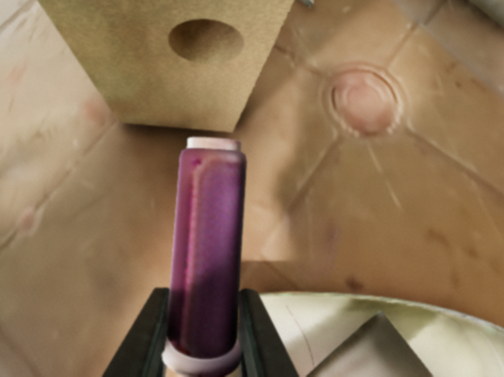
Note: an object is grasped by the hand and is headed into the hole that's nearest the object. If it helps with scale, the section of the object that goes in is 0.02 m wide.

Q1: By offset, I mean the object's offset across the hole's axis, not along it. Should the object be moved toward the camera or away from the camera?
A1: toward the camera
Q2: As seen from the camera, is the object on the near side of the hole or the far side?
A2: far
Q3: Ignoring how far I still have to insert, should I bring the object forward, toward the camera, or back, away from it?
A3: I should bring it forward.
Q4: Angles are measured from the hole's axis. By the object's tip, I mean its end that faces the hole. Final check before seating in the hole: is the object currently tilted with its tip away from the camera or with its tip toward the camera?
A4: It is tilted with its tip 12° toward the camera.
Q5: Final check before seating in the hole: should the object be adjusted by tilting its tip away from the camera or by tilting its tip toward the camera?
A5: It should be adjusted by tilting its tip 12° away from the camera.
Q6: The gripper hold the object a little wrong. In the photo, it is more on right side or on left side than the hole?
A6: Right side
